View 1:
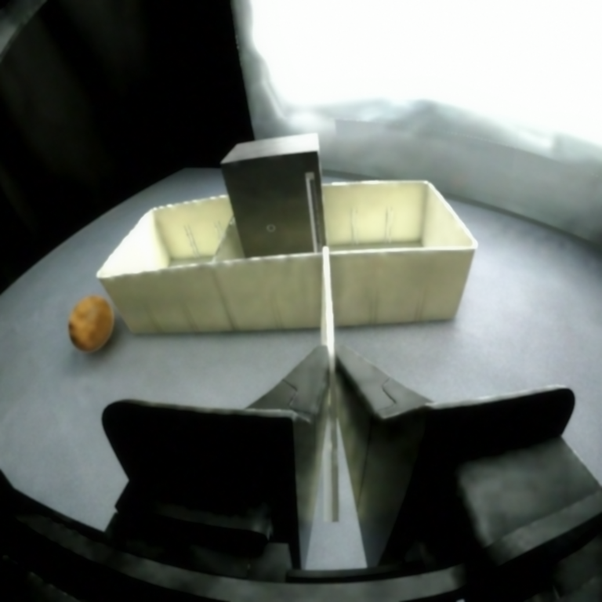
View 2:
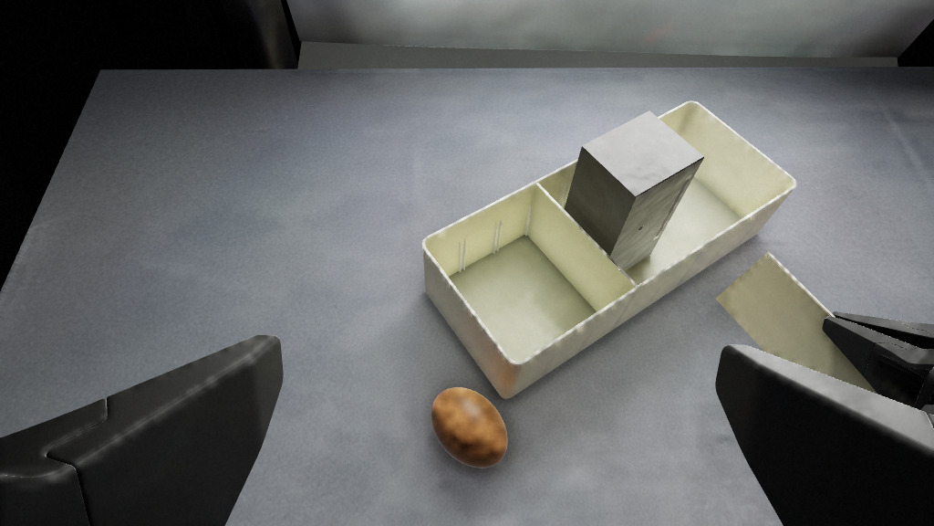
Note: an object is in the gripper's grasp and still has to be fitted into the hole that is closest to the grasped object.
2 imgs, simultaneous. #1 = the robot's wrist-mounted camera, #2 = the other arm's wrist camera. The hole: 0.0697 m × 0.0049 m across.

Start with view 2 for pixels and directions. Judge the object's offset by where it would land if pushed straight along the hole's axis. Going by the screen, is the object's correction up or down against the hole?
The correction is up on the screen.

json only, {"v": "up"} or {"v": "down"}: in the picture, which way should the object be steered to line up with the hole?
{"v": "up"}

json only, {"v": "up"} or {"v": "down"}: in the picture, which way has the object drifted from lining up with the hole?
{"v": "down"}

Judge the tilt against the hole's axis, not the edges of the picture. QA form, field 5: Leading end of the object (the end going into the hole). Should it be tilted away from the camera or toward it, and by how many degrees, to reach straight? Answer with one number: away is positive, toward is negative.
4°

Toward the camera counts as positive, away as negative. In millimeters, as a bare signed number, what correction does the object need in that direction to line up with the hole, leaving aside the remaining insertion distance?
8.0

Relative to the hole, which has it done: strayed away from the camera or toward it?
away

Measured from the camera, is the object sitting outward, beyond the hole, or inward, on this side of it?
Outward

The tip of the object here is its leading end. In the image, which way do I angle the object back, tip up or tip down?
Tip down
